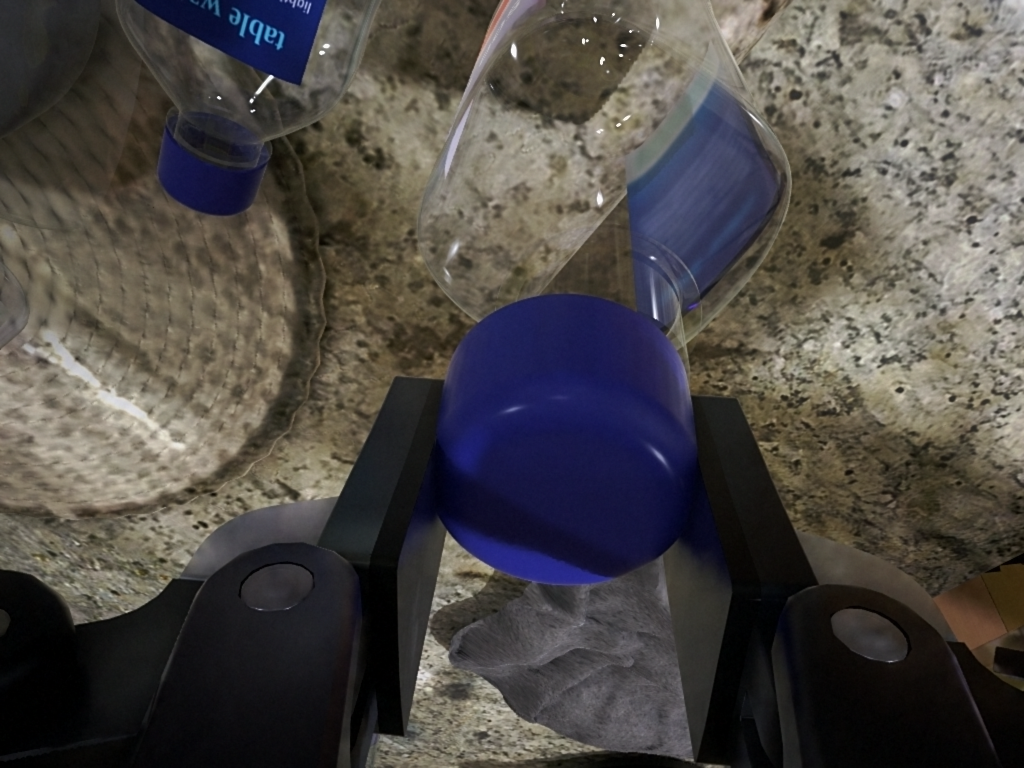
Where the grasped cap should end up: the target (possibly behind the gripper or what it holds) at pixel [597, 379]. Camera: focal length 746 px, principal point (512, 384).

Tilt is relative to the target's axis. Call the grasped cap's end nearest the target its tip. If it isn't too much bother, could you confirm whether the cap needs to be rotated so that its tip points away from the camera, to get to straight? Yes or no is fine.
No

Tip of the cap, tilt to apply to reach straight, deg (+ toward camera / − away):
4°

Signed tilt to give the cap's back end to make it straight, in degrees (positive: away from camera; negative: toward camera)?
+4°

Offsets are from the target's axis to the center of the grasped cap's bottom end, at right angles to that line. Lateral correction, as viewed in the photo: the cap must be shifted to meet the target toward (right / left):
Right

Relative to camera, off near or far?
Near
